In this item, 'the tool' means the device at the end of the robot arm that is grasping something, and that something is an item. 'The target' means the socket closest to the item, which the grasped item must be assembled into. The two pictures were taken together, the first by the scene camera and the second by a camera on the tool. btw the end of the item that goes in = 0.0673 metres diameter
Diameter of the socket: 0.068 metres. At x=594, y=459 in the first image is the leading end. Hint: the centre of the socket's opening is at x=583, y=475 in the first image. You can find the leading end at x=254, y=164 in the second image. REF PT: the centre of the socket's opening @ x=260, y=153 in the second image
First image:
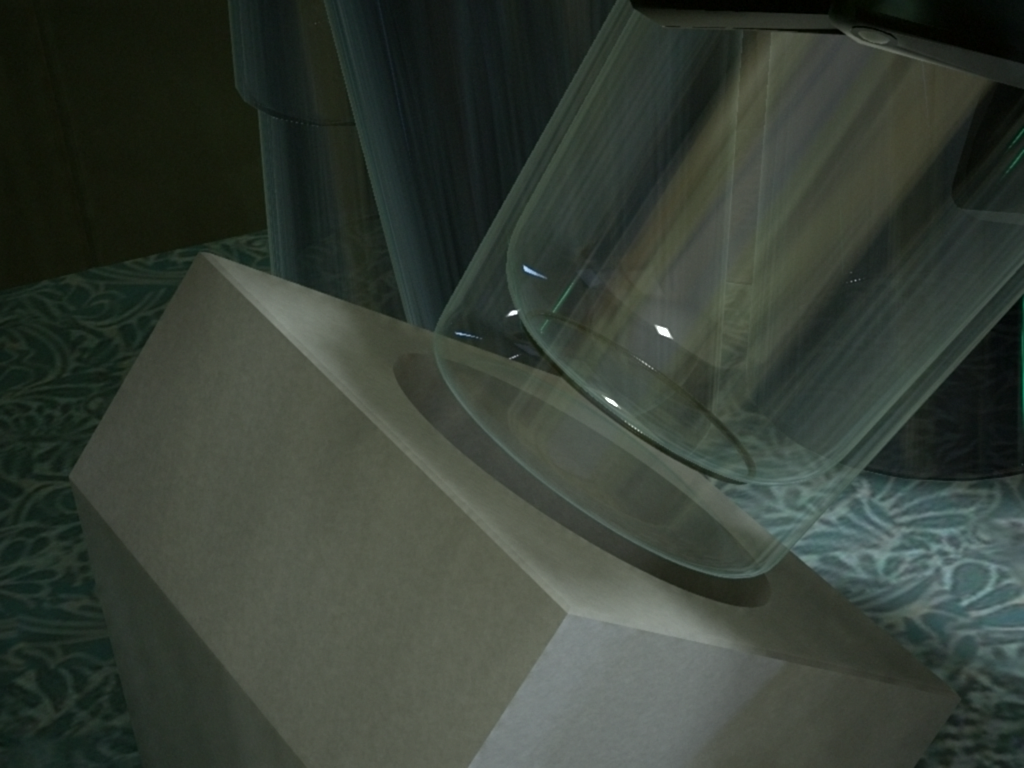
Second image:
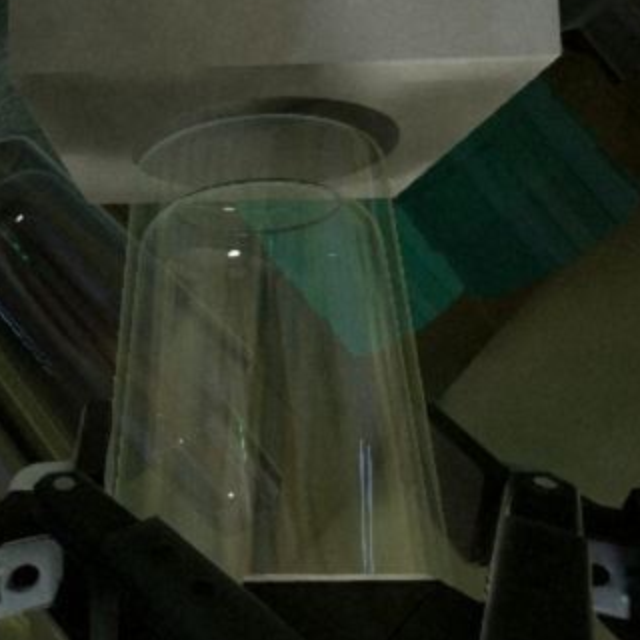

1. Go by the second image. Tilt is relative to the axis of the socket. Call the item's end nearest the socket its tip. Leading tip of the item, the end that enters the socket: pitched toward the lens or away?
Away

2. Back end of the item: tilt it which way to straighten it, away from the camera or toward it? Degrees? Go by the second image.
Away from the camera, 4°

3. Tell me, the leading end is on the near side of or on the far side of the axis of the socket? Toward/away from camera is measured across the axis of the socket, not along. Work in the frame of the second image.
Far side
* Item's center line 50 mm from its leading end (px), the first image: x=783, y=194
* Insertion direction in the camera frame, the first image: [-0.52, 0.83, 0.20]
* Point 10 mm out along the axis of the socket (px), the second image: x=260, y=191
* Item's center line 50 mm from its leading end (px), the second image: x=260, y=354
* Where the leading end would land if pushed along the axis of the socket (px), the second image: x=254, y=155
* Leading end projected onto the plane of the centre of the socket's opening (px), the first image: x=585, y=473
